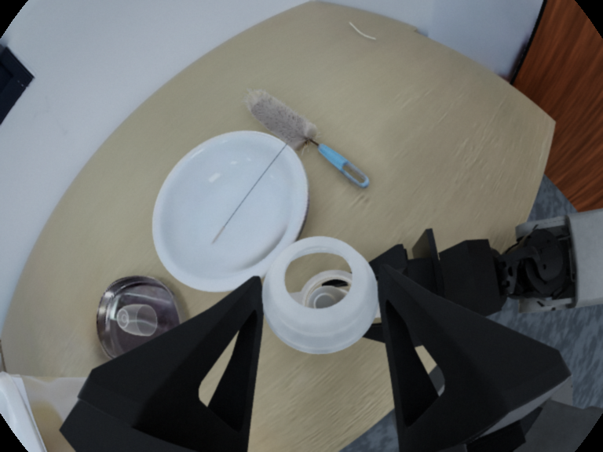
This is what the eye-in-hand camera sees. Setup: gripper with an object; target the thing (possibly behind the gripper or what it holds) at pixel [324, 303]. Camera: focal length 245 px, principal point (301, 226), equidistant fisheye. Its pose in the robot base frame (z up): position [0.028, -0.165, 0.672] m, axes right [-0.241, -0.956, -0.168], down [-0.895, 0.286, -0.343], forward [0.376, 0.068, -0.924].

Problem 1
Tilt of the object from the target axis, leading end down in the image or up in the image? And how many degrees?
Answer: Down, 16 deg
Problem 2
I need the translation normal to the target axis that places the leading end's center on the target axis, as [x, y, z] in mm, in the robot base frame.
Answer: [-2.5, 0.2, 0.0]
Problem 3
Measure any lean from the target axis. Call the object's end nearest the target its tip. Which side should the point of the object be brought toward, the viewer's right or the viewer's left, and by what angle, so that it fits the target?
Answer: The viewer's right, 4°
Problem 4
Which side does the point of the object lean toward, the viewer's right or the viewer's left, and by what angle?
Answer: The viewer's left, 4°
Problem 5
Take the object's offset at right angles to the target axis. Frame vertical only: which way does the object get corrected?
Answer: Toward the bottom
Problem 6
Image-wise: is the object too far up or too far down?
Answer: Too far up
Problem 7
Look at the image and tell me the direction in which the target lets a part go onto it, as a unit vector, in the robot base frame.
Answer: [0.00, 0.00, -1.00]
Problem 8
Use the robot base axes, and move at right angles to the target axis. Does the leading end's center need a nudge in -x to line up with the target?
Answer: Yes
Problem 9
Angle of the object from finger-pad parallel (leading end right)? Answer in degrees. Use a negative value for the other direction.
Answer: 0
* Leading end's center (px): (320, 297)
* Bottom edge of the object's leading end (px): (320, 354)
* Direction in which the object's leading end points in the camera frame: [0.10, 0.59, 0.80]
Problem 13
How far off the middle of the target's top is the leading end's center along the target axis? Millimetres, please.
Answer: Unclear from nearly end-on: about 17 to 31 mm. A look from the side would help.
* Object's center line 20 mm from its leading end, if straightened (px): (315, 293)
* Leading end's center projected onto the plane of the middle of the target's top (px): (323, 299)
